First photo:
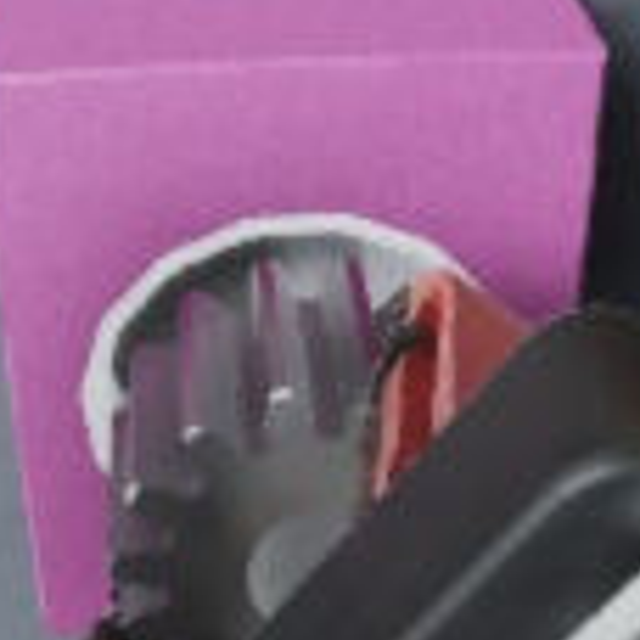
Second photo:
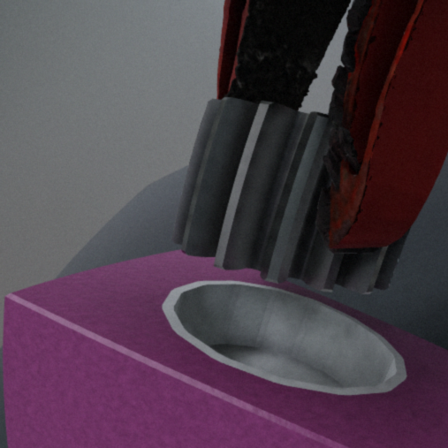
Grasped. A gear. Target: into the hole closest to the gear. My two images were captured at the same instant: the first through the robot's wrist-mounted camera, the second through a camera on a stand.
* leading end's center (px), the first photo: (308, 425)
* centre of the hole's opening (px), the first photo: (298, 398)
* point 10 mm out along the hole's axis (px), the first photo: (307, 453)
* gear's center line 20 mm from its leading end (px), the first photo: (324, 539)
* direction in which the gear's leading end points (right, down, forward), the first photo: [-0.07, -0.58, 0.81]
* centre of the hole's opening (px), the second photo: (288, 326)
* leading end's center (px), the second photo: (282, 256)
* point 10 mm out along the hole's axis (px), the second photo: (305, 279)
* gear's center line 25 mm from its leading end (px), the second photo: (323, 128)
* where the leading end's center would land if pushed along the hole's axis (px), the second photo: (262, 316)
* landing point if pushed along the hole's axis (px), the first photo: (297, 357)
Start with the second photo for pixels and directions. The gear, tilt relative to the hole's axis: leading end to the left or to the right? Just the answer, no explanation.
right
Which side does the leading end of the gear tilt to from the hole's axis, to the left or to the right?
right
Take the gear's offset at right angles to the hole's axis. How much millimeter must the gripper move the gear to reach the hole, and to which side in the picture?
5.8 mm to the right
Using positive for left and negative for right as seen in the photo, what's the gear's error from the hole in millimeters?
+5.8 mm
